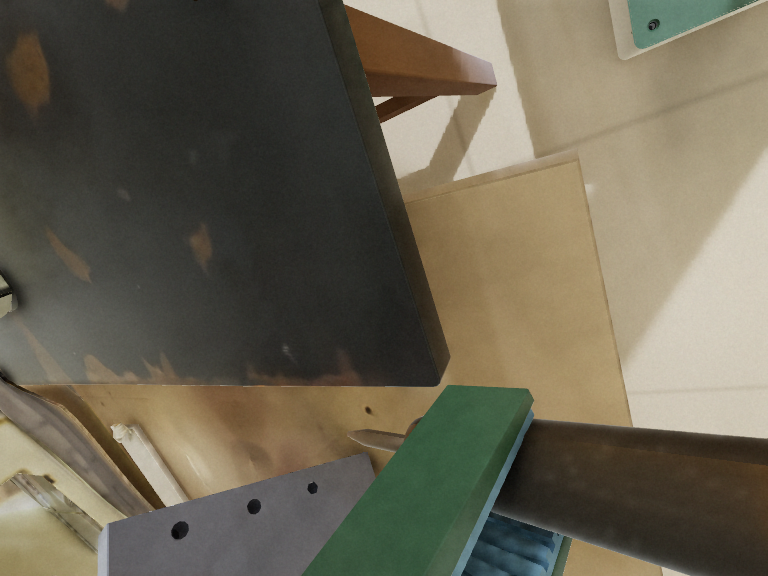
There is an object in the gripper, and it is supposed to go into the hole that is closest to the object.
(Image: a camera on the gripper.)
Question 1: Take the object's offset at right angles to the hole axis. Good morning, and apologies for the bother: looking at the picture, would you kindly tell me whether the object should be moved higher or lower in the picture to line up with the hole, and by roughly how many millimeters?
Lower, by 4.2 mm

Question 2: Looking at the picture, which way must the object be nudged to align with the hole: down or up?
Down

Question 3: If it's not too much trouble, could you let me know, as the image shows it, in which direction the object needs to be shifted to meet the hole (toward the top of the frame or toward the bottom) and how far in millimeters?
Toward the bottom of the frame, 4.2 mm

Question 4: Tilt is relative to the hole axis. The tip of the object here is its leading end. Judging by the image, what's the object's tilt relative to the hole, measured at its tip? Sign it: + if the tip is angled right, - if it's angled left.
-8°

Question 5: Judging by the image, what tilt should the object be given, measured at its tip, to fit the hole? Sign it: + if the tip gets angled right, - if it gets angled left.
8°

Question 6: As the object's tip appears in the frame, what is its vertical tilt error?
Tip tilted up

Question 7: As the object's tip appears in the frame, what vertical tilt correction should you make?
Tip tilted down

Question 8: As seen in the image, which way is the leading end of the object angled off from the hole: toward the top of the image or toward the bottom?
top
